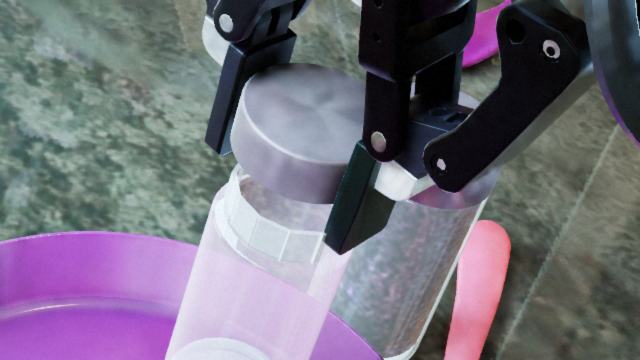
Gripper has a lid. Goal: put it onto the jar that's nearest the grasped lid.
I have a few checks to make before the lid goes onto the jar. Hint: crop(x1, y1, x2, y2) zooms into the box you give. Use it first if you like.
crop(180, 60, 440, 320)
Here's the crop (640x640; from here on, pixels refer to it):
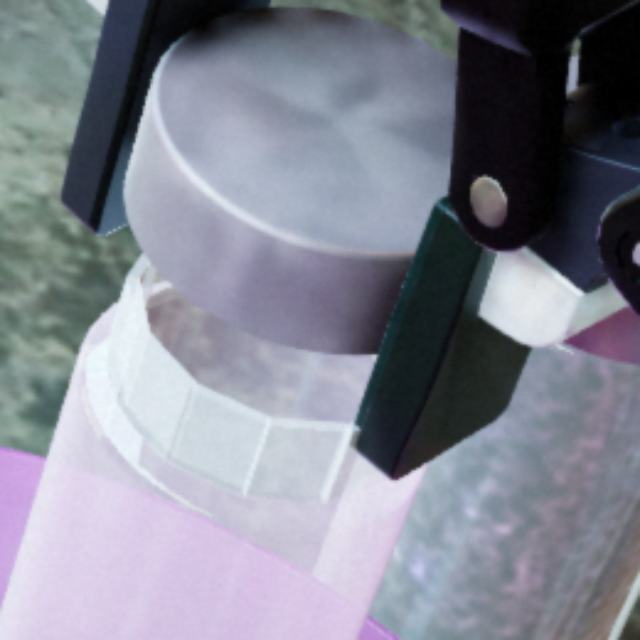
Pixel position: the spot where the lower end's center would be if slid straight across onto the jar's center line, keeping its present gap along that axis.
(305, 261)
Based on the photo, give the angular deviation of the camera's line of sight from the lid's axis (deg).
51 degrees
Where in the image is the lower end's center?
(308, 225)
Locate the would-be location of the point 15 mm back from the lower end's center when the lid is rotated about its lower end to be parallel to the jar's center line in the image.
(343, 124)
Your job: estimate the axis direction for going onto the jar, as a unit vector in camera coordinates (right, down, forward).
[-0.27, 0.73, 0.63]
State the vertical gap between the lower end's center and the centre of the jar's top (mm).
8.5 mm
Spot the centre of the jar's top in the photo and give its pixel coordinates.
(286, 316)
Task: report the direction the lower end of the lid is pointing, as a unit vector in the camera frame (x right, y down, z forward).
[-0.24, 0.73, 0.64]
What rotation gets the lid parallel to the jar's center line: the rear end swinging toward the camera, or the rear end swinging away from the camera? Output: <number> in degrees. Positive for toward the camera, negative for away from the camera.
-1
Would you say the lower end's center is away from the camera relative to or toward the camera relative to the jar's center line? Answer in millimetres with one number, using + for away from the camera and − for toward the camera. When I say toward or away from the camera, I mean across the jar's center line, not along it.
6.4
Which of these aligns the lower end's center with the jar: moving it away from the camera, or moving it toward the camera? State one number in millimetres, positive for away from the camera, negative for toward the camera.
-6.4
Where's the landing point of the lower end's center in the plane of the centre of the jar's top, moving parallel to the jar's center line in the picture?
(289, 280)
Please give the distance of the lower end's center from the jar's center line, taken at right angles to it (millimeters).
6.5 mm
